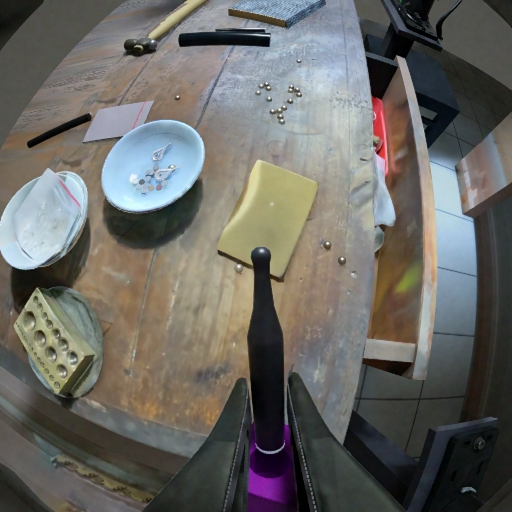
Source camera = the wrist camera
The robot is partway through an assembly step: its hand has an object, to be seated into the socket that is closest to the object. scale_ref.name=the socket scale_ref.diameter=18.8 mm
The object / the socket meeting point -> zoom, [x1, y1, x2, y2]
[210, 370, 350, 510]
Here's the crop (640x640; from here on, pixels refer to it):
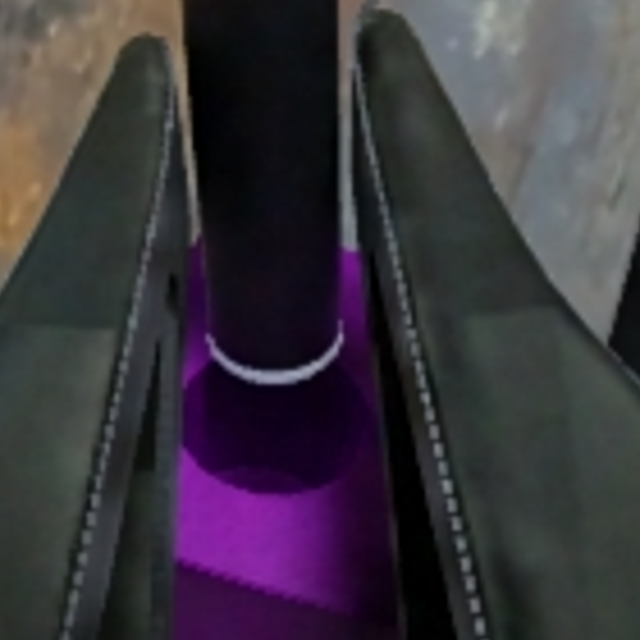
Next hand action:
Tilt the object's tail end 7.2° to the right and 4.5° toward the viewer, pivoting on its leading end. Move the object 5.8 mm toward the viewer. Then push it straight in.
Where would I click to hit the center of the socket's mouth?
[274, 417]
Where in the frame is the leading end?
[276, 347]
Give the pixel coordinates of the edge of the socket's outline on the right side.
[370, 428]
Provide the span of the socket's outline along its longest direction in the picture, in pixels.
195 px
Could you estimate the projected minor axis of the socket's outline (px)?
149 px
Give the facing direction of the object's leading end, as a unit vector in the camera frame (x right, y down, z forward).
[0.06, 0.99, 0.14]
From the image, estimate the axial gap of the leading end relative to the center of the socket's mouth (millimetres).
4.7 mm
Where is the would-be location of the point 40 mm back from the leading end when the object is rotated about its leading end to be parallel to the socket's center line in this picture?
[319, 65]
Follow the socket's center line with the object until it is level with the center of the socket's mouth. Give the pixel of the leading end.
[272, 372]
